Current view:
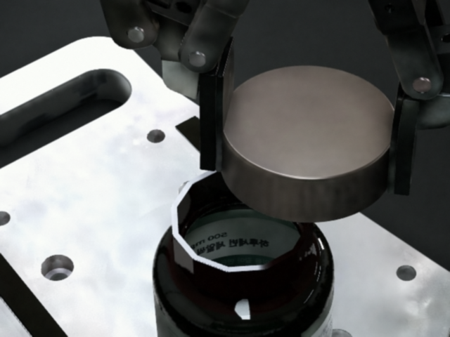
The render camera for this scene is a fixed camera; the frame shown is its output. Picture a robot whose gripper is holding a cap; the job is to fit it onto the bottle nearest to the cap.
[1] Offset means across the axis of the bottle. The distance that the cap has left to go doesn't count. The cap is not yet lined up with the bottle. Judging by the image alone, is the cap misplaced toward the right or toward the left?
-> Toward the right

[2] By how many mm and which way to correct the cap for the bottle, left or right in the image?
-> 21 mm left

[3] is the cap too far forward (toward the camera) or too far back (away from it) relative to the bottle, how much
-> too far forward, 10 mm

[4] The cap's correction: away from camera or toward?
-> Away from the camera.

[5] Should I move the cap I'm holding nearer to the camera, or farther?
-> I should move it farther.

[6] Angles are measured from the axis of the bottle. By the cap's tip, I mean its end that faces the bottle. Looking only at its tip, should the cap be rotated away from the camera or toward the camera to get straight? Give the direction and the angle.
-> Away from the camera, 6°

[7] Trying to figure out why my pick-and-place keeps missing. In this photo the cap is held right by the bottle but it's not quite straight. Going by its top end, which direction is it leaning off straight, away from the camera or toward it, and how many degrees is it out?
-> Away from the camera, 6°
